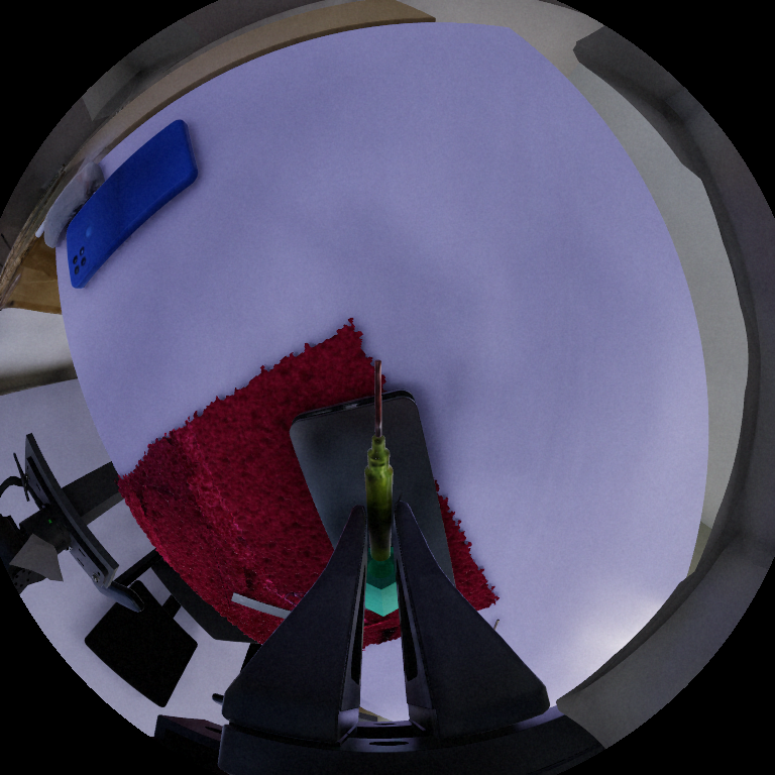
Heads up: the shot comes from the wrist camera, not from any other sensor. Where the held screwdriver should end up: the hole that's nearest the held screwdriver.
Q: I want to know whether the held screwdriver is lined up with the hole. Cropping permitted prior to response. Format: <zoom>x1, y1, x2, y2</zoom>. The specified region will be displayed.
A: <zoom>320, 490, 430, 600</zoom>
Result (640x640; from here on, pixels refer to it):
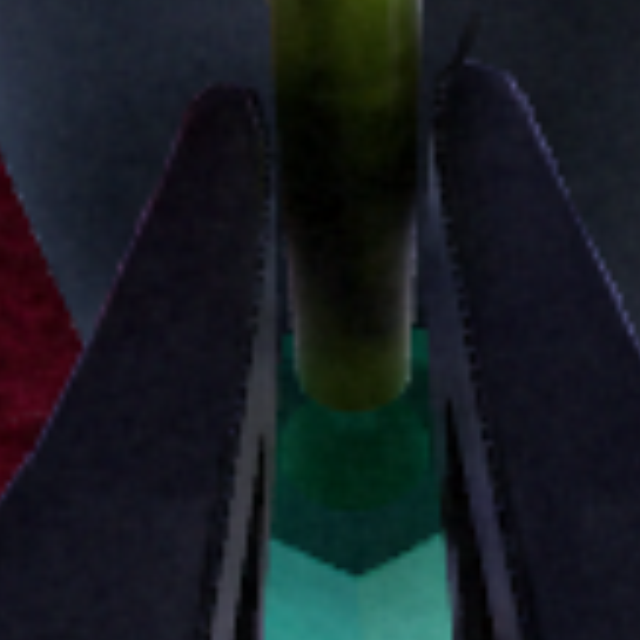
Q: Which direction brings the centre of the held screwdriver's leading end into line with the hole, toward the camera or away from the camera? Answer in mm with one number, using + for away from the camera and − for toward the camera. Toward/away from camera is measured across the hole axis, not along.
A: -5.3
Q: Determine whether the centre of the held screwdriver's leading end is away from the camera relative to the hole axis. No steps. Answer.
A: Yes
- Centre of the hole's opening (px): [354, 449]
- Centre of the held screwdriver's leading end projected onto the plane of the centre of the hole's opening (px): [354, 385]
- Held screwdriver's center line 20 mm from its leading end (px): [349, 203]
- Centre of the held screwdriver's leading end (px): [353, 371]
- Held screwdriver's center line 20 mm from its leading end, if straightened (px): [344, 230]
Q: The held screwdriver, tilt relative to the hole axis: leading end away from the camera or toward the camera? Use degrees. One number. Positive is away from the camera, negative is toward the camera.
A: -6
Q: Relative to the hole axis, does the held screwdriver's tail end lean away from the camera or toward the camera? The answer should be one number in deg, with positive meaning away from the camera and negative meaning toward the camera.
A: 6
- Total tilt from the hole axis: 6°
